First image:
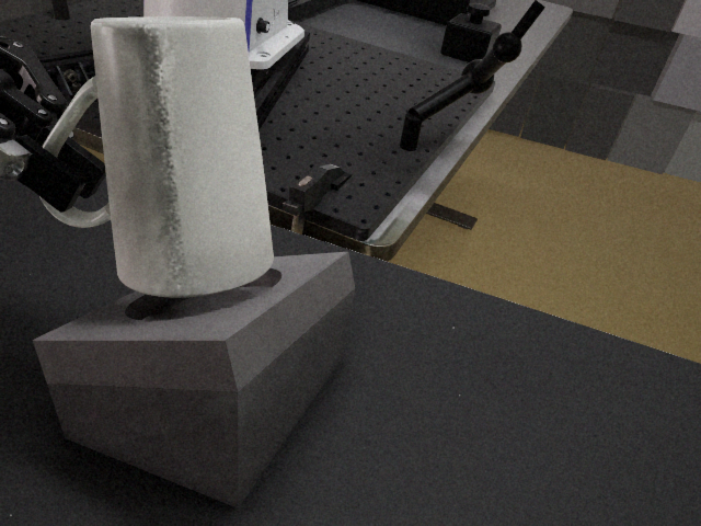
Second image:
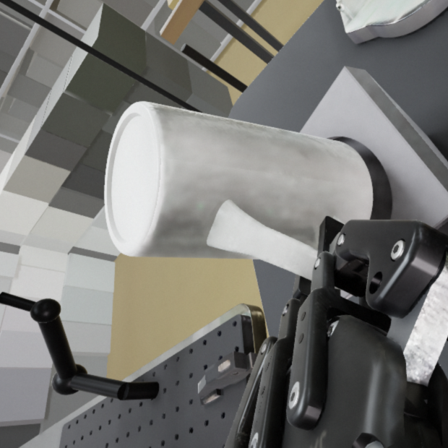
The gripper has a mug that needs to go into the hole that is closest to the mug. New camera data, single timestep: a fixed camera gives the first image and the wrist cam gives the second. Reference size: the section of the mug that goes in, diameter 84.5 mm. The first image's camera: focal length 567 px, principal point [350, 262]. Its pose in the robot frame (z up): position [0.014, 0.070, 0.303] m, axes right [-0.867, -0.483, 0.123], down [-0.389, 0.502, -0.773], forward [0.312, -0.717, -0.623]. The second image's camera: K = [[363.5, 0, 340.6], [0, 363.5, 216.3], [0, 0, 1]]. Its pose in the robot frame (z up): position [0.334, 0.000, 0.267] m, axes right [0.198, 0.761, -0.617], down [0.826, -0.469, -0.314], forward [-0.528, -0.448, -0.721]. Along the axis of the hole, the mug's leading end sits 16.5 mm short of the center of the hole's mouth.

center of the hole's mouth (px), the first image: [205, 290]
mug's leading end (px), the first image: [198, 263]
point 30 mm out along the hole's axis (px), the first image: [192, 240]
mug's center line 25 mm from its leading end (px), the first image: [193, 221]
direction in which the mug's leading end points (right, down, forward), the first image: [0.00, 0.91, 0.42]
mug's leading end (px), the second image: [325, 200]
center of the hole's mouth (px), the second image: [340, 197]
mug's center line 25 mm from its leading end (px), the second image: [299, 197]
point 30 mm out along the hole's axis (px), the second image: [312, 204]
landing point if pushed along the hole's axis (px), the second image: [340, 196]
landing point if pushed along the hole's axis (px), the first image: [204, 291]
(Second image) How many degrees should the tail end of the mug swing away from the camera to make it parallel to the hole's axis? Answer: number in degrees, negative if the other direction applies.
-1
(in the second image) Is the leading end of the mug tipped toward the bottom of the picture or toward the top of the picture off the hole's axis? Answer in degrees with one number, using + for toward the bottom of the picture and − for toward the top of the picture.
14
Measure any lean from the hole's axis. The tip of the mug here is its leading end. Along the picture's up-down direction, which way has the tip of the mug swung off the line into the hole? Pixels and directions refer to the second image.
Downward
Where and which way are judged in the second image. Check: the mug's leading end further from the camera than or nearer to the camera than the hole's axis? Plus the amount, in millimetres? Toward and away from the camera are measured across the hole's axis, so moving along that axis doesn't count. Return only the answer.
0.3 mm nearer
